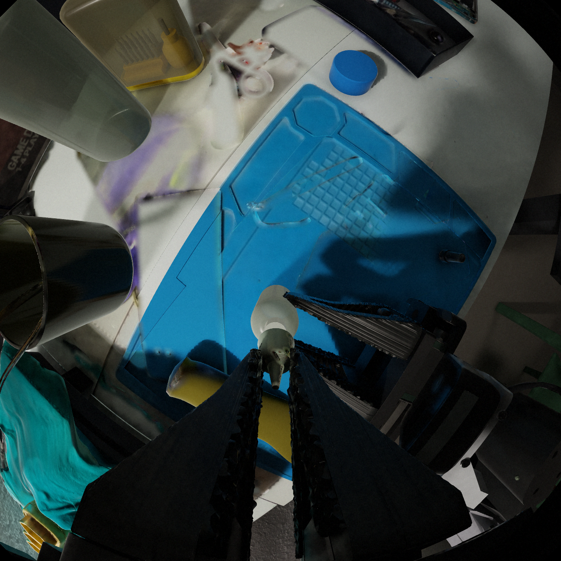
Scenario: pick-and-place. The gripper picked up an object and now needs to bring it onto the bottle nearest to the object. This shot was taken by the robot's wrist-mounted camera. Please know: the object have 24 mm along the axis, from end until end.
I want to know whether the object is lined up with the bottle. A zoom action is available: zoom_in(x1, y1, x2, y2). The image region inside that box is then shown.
zoom_in(230, 280, 350, 400)
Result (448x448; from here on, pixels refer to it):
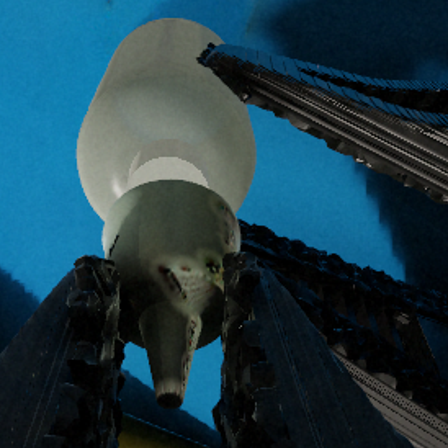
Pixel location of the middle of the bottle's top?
[168, 197]
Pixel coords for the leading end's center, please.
[171, 233]
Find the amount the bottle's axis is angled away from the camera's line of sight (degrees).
18 degrees
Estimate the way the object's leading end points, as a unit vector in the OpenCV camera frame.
[0.00, -0.45, 0.89]
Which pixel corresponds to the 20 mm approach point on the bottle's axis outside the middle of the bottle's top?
[164, 254]
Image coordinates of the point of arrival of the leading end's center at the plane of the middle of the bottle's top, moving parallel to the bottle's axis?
[174, 178]
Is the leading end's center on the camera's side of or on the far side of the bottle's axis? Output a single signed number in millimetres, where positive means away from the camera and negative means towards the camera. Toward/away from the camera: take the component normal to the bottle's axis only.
-2.5
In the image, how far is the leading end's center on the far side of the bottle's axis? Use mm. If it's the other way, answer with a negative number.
-2.5
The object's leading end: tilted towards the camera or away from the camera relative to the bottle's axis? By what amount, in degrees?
towards, 20 degrees
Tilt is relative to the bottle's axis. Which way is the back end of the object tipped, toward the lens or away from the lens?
Away from the lens
